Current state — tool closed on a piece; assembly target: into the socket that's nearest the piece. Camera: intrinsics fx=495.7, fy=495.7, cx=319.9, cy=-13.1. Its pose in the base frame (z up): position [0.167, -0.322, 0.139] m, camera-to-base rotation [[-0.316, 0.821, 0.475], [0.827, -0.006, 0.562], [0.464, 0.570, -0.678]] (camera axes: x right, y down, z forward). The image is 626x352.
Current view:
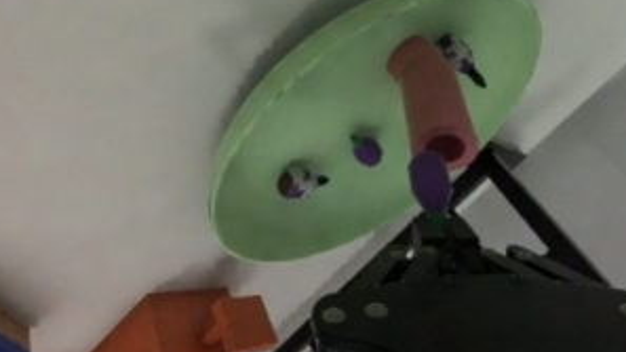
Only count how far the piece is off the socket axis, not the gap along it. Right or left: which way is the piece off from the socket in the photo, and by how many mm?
Left, 8.6 mm

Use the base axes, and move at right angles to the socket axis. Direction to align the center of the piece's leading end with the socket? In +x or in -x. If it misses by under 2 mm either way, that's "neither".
+x

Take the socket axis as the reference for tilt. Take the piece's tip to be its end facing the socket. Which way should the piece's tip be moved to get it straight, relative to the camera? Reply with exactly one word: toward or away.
away

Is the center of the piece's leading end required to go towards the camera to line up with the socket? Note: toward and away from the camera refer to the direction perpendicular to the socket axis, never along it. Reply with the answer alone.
no

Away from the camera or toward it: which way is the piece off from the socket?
toward

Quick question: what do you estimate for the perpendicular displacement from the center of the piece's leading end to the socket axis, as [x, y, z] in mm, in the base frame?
[3.1, 10.6, 6.3]

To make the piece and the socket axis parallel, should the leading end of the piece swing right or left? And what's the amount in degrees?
0°

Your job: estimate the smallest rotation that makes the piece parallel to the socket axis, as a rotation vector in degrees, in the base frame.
[4, -5, -3]

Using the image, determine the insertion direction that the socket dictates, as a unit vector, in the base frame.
[0.00, 0.51, -0.86]
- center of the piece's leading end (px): [425, 158]
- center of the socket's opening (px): [445, 149]
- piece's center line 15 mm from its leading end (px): [432, 193]
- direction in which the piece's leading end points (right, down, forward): [-0.01, -0.60, 0.80]
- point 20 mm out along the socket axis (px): [454, 189]
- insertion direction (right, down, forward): [0.03, -0.49, 0.87]
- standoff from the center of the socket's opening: 11.2 mm
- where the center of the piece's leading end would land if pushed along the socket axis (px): [421, 137]
